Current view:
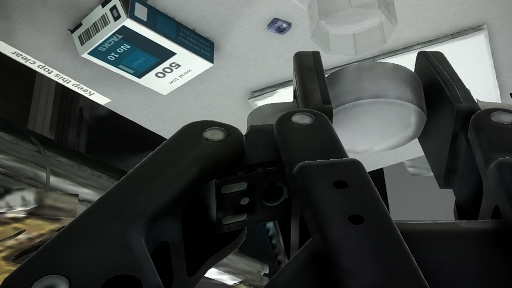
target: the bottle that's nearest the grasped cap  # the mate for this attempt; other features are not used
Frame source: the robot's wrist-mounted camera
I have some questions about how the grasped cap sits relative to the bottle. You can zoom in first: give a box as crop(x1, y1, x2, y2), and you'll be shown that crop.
crop(270, 0, 450, 180)
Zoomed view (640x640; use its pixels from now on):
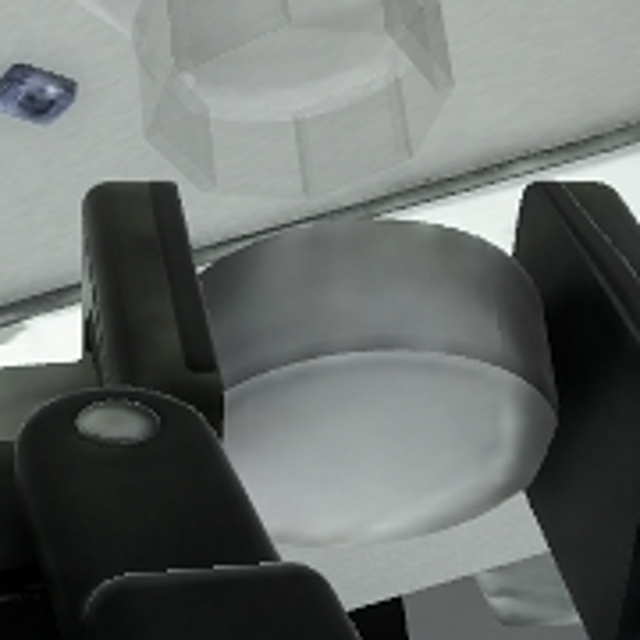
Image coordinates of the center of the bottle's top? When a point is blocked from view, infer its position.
(297, 112)
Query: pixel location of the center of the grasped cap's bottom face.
(345, 327)
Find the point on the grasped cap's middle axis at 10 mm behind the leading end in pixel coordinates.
(357, 437)
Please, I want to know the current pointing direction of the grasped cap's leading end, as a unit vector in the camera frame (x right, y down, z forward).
[0.00, -0.87, 0.49]
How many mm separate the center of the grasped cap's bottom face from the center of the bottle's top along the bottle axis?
17 mm
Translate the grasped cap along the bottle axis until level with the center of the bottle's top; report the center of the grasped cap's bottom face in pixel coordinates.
(322, 153)
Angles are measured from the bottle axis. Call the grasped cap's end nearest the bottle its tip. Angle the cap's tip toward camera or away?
toward
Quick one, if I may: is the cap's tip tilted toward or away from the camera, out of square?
Away
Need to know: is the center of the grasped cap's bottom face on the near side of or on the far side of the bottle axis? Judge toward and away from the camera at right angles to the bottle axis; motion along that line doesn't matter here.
far side
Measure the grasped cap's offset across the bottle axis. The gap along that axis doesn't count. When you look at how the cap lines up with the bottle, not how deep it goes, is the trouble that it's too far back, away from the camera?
Yes
